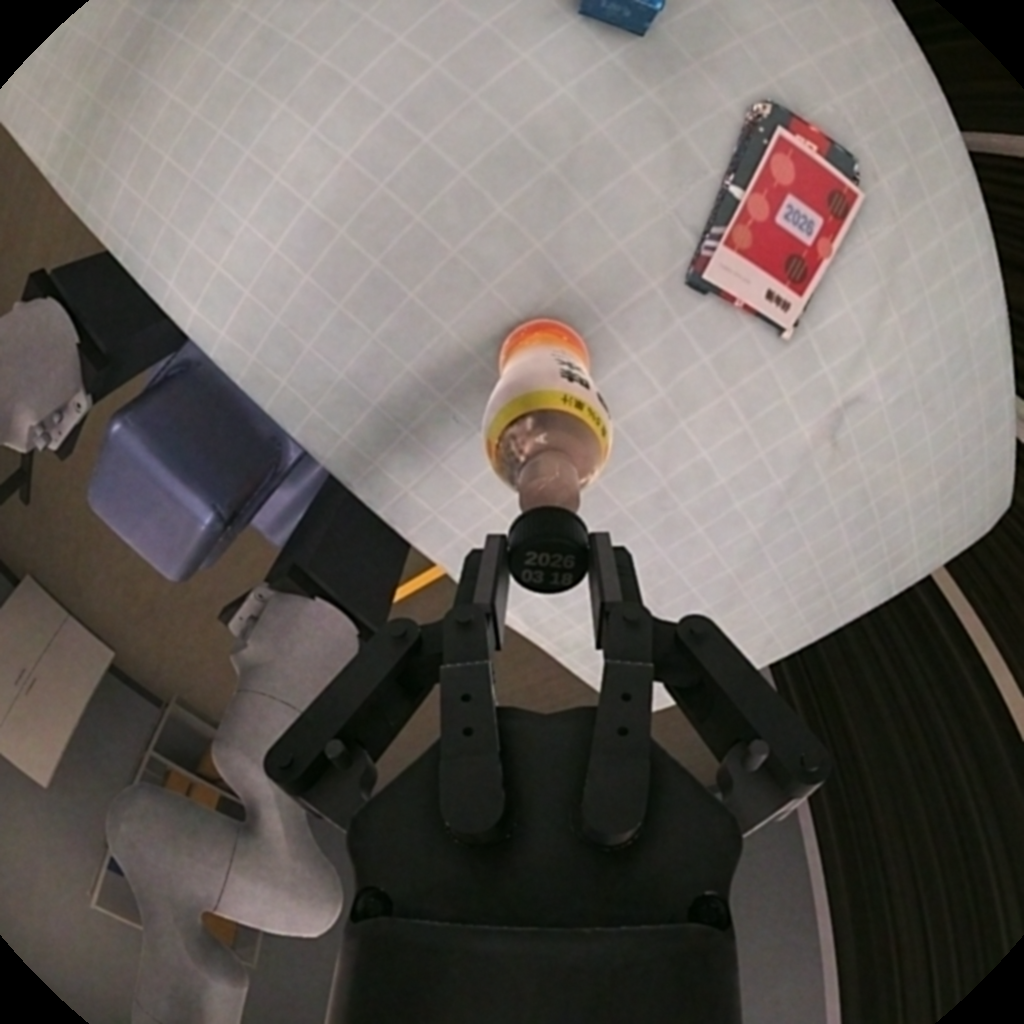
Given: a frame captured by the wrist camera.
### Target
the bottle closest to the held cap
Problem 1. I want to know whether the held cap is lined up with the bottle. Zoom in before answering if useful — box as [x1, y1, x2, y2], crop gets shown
[470, 440, 630, 600]
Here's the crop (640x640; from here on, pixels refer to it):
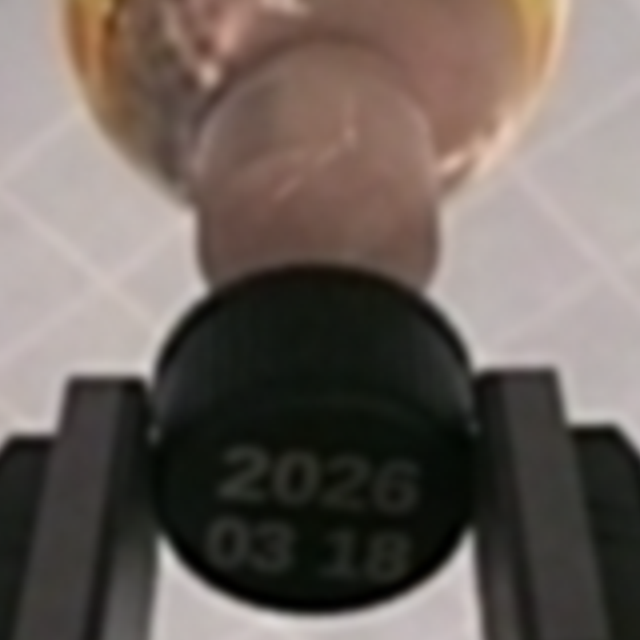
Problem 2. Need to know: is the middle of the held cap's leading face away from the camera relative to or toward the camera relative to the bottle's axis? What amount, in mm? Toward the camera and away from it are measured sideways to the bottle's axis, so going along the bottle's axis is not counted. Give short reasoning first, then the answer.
Leading end at (313, 391), bottle at (318, 248)
Gap along the axis ≈ 18.5 mm
Pushed straight on, it lands at (312, 274)
Its miss has a component of 25.0 px away from the camera
Scale that way ≈ 7.95 px/mm
Offset = 25.0 / 7.95 = 3.1 mm
=> 3.1 mm away
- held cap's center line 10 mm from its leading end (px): (313, 463)
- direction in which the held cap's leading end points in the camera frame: [0.06, -0.60, 0.80]
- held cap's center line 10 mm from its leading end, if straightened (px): (314, 464)
